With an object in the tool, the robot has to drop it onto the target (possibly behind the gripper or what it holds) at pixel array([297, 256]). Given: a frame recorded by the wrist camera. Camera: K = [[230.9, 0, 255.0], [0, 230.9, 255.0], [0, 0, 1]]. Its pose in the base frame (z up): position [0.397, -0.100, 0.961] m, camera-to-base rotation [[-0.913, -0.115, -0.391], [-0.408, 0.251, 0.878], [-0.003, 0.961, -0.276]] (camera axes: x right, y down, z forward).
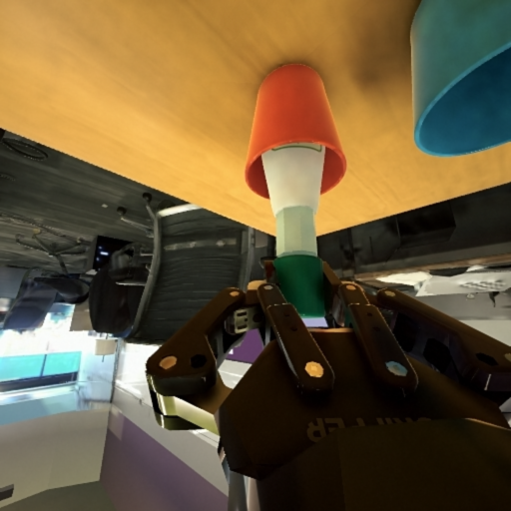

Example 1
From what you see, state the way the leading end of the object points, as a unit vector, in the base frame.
[-0.03, 0.00, -1.00]

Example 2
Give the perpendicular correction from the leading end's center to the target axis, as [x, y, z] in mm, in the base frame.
[-1.0, 1.5, 0.0]
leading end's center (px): (297, 260)
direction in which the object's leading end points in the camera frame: [0.03, -0.96, 0.29]
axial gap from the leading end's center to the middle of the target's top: 3.8 mm
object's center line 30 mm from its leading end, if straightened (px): (299, 304)
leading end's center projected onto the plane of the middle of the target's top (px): (297, 255)
